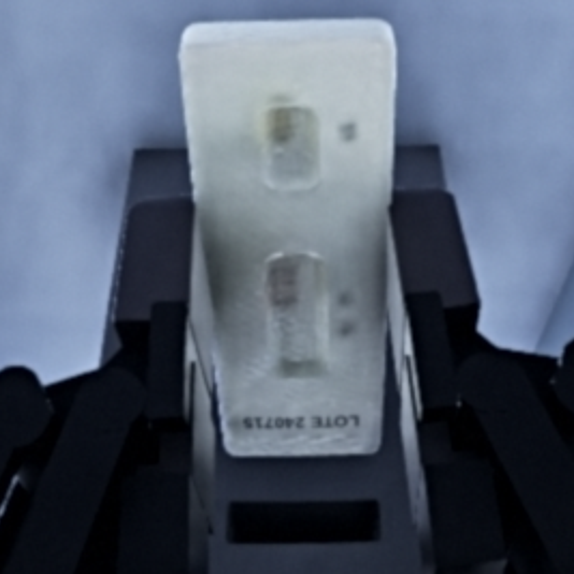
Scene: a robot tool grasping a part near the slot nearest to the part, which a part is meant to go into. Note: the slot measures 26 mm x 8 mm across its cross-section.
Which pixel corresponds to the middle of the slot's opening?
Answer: (303, 522)
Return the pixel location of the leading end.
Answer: (302, 443)
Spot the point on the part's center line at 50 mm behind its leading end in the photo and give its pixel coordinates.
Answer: (292, 170)
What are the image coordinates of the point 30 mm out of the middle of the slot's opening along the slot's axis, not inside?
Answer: (302, 438)
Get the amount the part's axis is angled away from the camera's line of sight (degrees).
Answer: 39 degrees
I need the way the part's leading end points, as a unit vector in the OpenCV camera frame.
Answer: [0.03, 0.86, 0.51]
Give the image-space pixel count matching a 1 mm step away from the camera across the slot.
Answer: 5.3
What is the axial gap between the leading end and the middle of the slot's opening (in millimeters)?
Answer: 22.4 mm
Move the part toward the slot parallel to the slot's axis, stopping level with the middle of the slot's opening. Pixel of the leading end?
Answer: (303, 504)
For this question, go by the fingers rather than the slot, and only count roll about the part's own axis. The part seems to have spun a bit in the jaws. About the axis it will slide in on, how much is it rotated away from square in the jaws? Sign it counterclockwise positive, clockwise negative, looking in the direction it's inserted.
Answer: -2°
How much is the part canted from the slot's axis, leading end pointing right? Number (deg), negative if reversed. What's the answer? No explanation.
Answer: +1
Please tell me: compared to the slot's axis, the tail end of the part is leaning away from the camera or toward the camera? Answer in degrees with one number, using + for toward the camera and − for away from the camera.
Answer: -10
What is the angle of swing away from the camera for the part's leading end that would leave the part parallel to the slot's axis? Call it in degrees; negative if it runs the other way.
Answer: +10
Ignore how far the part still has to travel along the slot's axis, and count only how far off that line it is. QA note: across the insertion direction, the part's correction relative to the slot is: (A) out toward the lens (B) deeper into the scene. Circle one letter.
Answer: A
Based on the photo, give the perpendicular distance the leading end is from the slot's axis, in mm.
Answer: 3.3 mm
